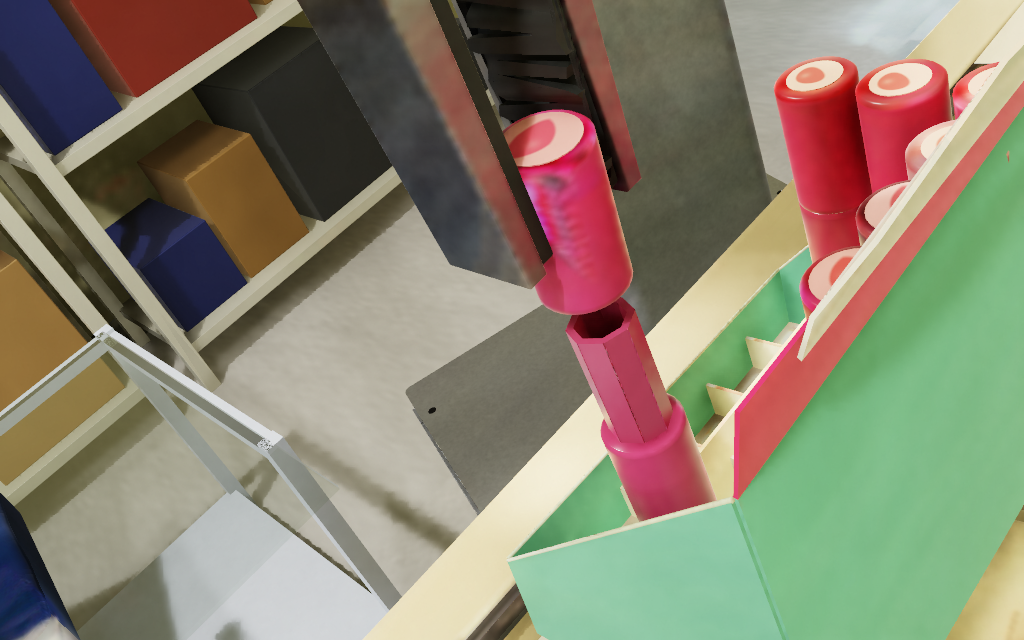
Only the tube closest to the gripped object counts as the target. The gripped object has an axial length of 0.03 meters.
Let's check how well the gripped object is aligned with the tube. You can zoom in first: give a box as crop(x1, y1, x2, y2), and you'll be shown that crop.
crop(440, 60, 740, 360)
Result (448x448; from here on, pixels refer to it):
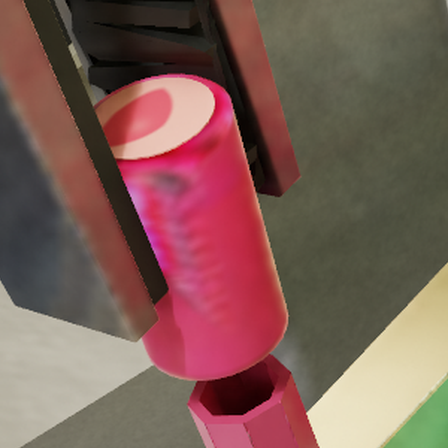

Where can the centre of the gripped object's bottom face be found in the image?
[216, 331]

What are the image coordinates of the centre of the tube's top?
[238, 388]

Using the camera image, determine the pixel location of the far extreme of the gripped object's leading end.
[199, 288]

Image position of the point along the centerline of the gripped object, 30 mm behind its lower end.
[149, 118]

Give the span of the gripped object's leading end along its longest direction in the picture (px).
146 px

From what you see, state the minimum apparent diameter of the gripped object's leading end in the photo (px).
95 px

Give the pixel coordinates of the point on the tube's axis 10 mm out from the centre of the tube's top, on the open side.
[212, 325]

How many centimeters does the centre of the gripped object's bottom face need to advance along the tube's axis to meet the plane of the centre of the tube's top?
0.89 cm

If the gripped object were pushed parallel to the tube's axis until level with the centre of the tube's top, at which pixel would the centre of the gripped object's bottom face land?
[239, 387]

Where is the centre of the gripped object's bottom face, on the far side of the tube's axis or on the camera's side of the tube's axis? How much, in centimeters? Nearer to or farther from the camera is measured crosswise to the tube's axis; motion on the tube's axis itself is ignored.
far side, 0.02 cm

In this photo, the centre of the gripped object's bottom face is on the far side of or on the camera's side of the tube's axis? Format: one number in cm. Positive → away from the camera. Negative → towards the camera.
0.02

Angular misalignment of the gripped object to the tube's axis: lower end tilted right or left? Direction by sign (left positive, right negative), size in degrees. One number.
4

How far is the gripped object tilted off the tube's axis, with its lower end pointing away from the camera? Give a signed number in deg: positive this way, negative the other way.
5

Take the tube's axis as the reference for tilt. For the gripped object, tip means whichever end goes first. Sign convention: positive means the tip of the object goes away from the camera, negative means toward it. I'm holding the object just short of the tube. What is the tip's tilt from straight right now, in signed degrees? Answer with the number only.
5
